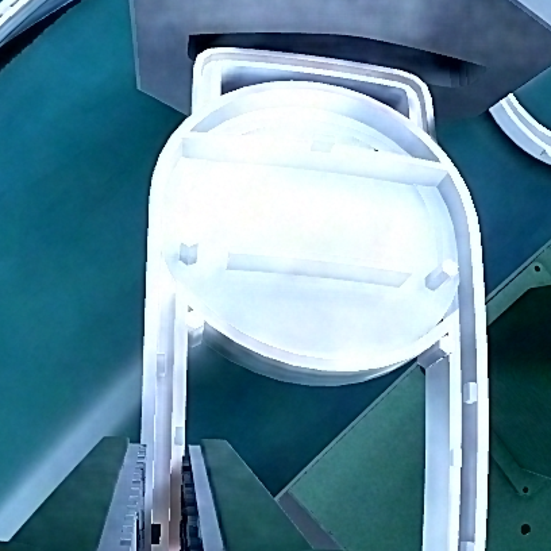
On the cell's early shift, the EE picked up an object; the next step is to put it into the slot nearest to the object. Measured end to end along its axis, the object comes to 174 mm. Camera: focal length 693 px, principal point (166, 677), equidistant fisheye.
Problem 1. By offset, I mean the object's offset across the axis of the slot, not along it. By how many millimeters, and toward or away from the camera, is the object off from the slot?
2.8 mm toward the camera.
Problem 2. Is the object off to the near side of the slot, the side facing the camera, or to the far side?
near
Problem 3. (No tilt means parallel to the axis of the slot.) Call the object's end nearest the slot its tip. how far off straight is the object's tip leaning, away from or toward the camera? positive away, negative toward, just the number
+14°
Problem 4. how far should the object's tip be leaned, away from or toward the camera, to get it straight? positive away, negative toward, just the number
-14°
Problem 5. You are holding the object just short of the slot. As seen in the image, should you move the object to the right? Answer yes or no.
Yes
